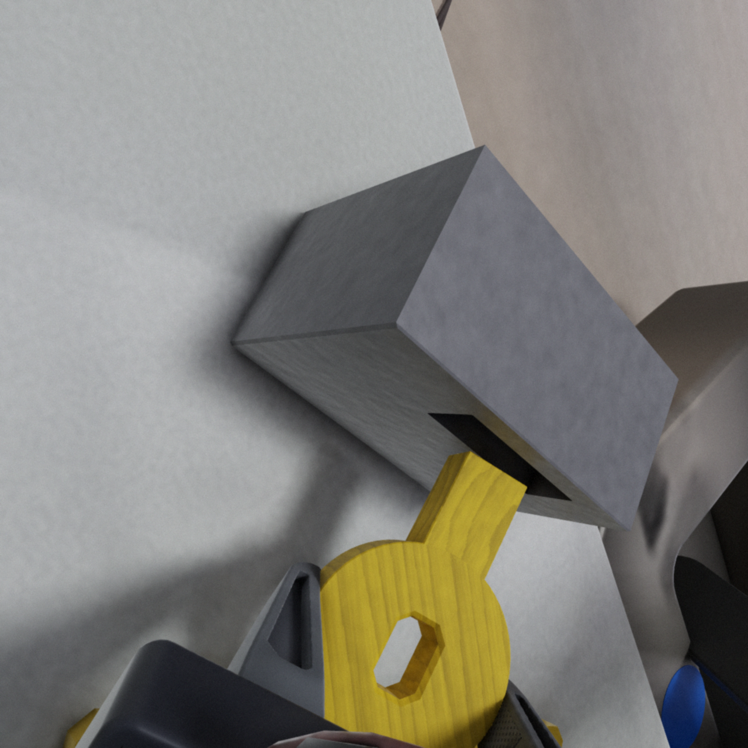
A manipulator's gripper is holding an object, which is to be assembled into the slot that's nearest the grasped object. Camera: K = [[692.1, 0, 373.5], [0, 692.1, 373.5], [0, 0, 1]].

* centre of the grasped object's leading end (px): x=487, y=470
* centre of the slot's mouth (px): x=502, y=458

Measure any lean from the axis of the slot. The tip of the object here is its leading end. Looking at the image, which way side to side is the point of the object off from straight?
Right

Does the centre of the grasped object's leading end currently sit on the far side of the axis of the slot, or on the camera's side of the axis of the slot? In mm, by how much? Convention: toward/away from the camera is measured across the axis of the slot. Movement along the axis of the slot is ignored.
far side, 3 mm
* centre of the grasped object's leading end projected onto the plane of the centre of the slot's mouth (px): x=492, y=458
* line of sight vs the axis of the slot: 72°

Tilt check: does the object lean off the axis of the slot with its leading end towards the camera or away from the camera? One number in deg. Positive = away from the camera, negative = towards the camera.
-2

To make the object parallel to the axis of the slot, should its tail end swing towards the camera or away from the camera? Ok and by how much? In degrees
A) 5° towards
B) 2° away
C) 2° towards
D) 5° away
C

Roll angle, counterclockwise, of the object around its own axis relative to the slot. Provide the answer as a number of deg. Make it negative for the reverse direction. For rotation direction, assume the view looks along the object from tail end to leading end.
+24
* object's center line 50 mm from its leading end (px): x=398, y=652
